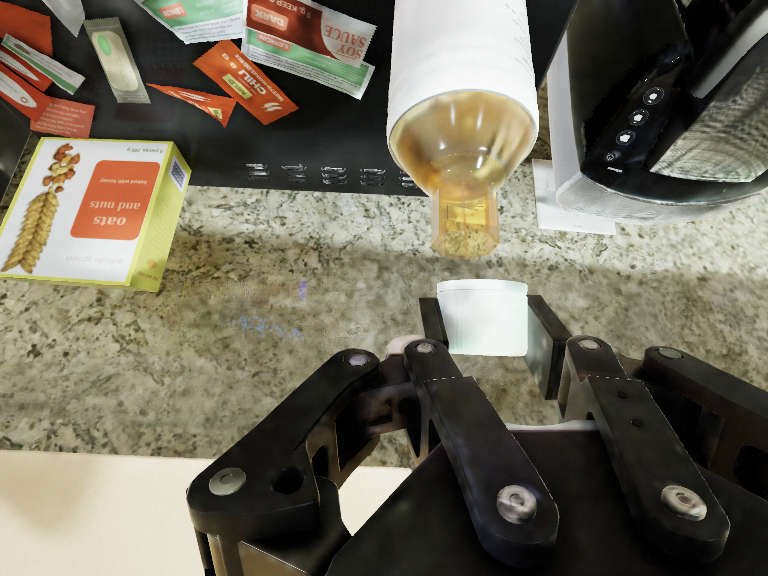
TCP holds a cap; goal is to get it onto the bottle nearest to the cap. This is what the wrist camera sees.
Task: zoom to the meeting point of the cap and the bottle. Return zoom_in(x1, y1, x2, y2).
zoom_in(320, 160, 600, 440)
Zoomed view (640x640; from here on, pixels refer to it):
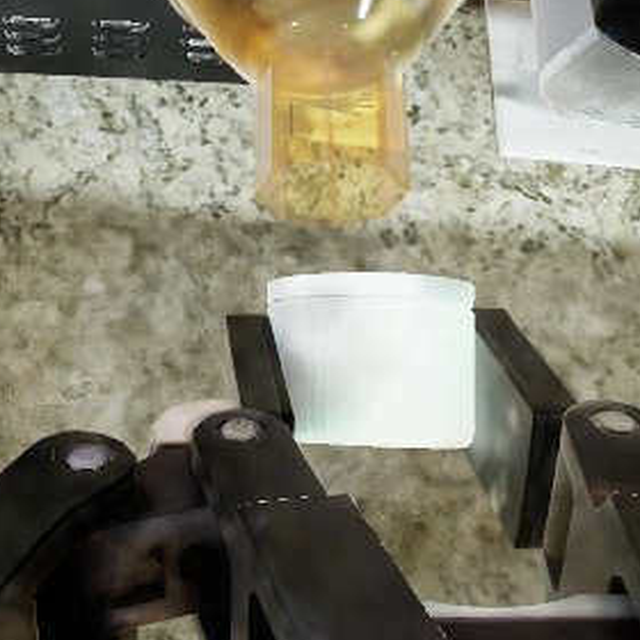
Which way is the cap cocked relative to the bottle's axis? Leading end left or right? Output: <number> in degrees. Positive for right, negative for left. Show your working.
Leading end at [368, 285]
20 mm back along its center line: [366, 412]
If it were straight, that would be at [373, 407]
The difference has a component of 7.7 px left
At about 6.69 px/mm, that's 7.7 / 6.69 = 1.2 mm
Its rear end leans asin(1.2 / 20) = 3° that way, so its leading end points right
=> 3
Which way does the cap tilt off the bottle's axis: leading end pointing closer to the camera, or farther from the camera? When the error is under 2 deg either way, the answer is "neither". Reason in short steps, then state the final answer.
If it were straight, the cap would be seen about 67° from end-on
It's seen about 82° from end-on
Its rear end leans 82 - 67 = 15° farther from the camera, so its leading end points closer to the camera
=> Closer
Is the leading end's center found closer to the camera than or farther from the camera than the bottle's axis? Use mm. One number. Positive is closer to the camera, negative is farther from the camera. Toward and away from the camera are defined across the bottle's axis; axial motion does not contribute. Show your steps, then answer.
Leading end at [368, 285], bottle at [331, 194]
Gap along the axis ≈ 20.8 mm
Pushed straight on, it lands at [362, 170]
Its miss has a component of 22.0 px closer to the camera
Scale that way ≈ 2.86 px/mm
Offset = 22.0 / 2.86 = 7.7 mm
=> 7.7
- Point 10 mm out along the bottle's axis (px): [333, 246]
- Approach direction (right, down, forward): [0.04, -0.92, 0.39]
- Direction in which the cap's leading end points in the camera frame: [0.04, -0.99, 0.12]
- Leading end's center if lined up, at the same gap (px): [335, 304]
